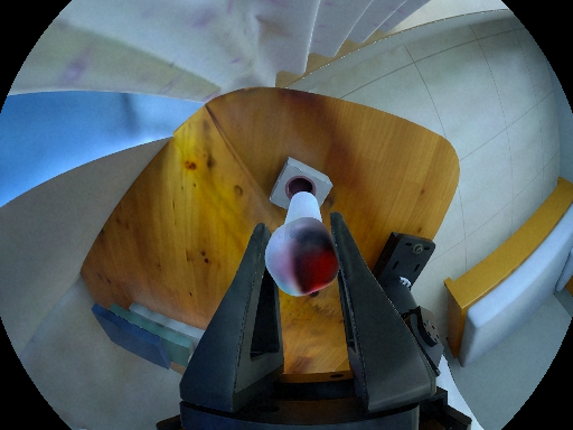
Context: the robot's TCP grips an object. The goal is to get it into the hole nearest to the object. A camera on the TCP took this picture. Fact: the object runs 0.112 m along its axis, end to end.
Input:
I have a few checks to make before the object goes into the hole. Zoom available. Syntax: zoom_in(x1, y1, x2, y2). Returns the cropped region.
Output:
zoom_in(240, 130, 370, 260)
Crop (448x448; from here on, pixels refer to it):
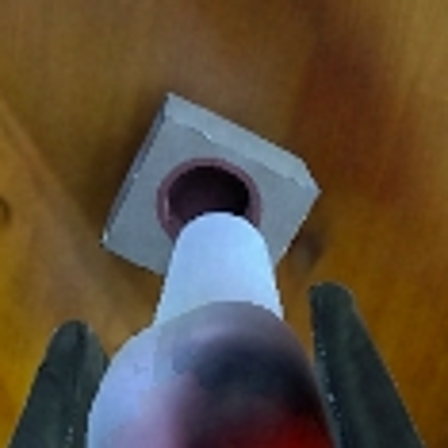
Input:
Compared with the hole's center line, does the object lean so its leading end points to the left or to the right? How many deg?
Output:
1 degree right
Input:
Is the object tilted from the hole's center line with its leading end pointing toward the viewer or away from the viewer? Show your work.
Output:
If it were straight, the object would be seen about 24° from end-on
It's seen about 14° from end-on
Its back end leans 24 - 14 = 10° toward the viewer, so its leading end points away from the viewer
Final answer: Away
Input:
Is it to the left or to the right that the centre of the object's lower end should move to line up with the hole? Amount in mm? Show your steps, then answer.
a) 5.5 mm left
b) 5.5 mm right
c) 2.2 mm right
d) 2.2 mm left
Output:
Leading end at [221, 257], hole at [209, 207]
Gap along the axis ≈ 25.0 mm
Pushed straight in, it lands at [218, 223]
Its miss has a component of 7.6 px to the right
Scale that way ≈ 3.45 px/mm
Offset = 7.6 / 3.45 = 2.2 mm
Final answer: d
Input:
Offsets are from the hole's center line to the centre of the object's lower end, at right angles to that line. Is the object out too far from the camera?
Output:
Yes
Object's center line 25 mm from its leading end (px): [222, 284]
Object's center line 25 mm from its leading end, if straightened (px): [225, 301]
